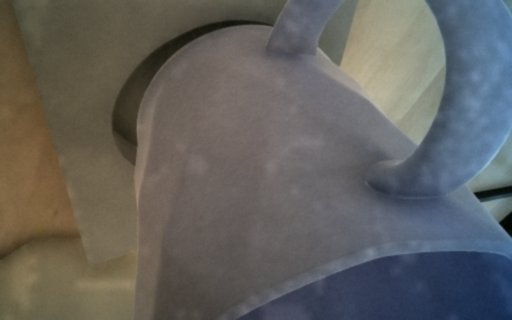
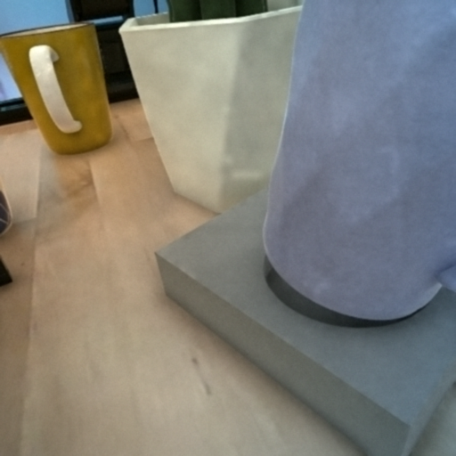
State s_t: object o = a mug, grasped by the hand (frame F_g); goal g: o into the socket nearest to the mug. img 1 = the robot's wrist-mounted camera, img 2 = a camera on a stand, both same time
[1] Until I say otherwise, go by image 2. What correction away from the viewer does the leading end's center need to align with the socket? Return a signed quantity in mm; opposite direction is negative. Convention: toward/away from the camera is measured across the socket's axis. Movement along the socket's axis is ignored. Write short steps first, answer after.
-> Image 2: leading end at [343, 256], socket at [345, 264]
Image 1: leading end at [241, 119], socket at [215, 108]
Let g be the gap along the axis, d the offset away from image 2's camera, and s the offset to the right in image 2
s ≈ -0.9 mm
In image 2 it looks 3.5 mm out along the axis: 0.78 g + 0.63 d = 3.5
In image 1 it looks 6.3 mm across the axis (right is positive): -0.99 d - 0.14 s = 6.3
Solving: g = 9.5 mm, d = -6.2 mm
Answer: 6.2
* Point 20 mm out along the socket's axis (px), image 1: [236, 149]
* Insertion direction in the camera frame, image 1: [-0.40, -0.72, 0.57]
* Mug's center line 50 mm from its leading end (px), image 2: [393, 144]
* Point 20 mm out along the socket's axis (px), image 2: [348, 227]
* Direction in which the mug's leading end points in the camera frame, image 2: [-0.17, 0.80, 0.57]
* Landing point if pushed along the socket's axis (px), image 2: [342, 273]
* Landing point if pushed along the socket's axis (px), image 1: [231, 100]
